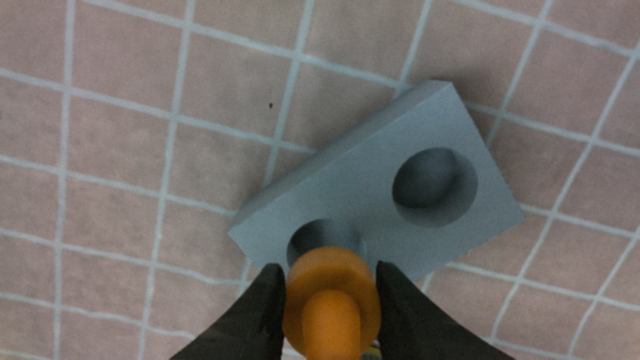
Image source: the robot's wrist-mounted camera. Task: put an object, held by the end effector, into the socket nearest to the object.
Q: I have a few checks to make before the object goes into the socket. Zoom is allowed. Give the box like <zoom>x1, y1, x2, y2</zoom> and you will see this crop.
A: <zoom>240, 120, 480, 360</zoom>
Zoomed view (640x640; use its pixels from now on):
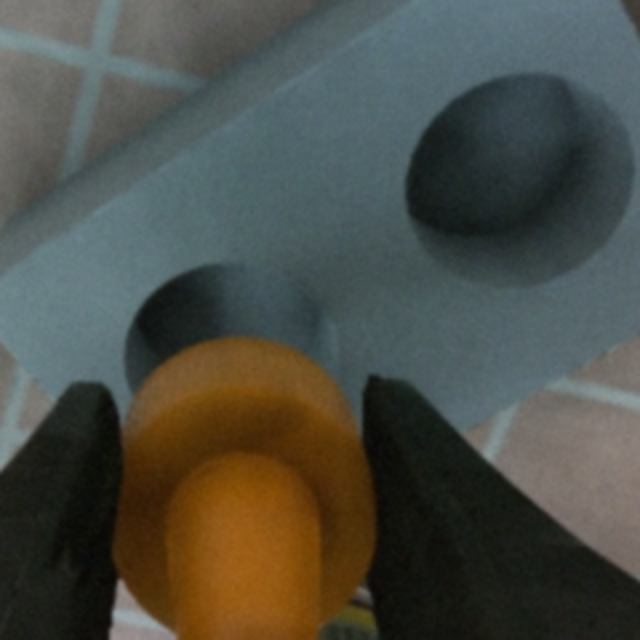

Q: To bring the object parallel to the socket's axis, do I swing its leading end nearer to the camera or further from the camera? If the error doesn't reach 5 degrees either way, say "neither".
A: Nearer

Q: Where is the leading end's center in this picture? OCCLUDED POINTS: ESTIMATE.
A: [239, 454]

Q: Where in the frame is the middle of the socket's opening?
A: [231, 360]

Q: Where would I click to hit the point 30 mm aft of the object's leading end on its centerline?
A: [248, 579]

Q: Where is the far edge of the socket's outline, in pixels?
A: [236, 451]

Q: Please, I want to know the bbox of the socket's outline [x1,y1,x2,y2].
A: [124, 262, 338, 451]

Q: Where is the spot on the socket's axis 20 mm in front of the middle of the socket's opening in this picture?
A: [235, 439]

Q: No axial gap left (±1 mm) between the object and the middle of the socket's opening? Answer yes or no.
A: No

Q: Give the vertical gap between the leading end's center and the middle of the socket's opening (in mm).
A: 22.3 mm

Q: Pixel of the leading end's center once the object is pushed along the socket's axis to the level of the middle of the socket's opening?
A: [234, 363]
